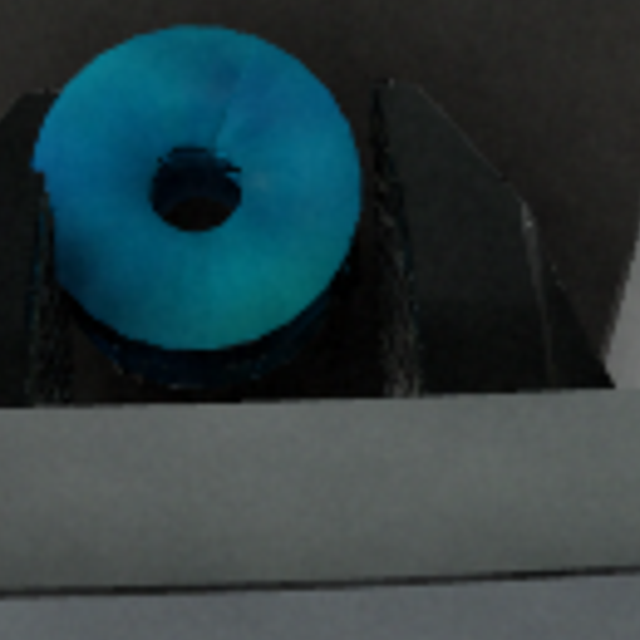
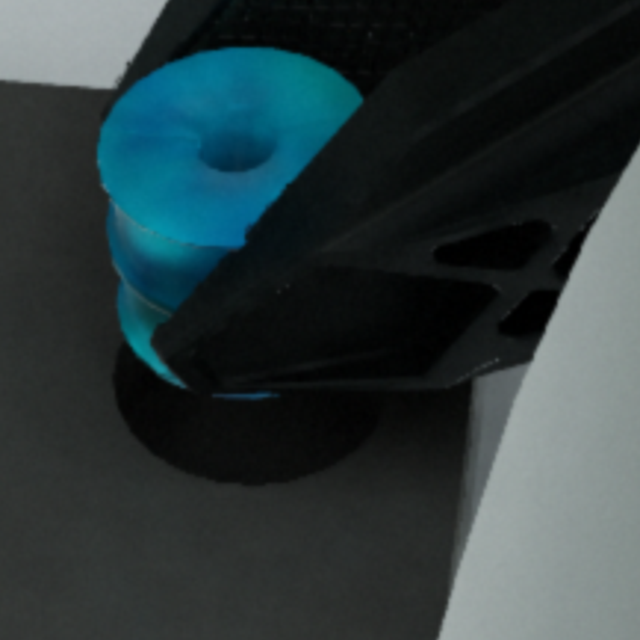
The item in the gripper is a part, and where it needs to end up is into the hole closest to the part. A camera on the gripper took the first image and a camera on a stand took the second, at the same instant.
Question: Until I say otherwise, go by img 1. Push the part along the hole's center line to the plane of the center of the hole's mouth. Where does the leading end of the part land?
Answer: (210, 257)
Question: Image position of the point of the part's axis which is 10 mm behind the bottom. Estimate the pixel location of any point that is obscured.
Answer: (197, 207)
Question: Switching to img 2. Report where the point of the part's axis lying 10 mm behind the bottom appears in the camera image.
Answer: (243, 204)
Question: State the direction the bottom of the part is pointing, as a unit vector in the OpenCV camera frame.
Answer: [0.08, 0.71, 0.70]
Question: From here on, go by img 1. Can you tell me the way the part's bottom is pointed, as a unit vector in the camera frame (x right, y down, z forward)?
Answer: [-0.02, 0.31, 0.95]
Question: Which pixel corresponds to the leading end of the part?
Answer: (200, 239)
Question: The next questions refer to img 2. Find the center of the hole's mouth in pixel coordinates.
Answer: (252, 377)
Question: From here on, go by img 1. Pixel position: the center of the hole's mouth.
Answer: (212, 256)
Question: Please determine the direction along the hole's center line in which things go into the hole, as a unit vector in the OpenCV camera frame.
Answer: [0.04, 0.25, 0.97]
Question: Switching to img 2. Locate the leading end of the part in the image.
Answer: (253, 298)
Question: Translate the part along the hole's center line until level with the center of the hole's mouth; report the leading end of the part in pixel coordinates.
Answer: (253, 378)
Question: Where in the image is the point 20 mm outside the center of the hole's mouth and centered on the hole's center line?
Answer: (251, 200)
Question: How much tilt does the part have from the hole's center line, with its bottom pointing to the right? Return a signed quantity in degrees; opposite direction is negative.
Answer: +4
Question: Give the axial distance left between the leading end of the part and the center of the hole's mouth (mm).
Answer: 9.2
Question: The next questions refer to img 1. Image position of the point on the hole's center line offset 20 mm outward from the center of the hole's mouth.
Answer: (188, 214)
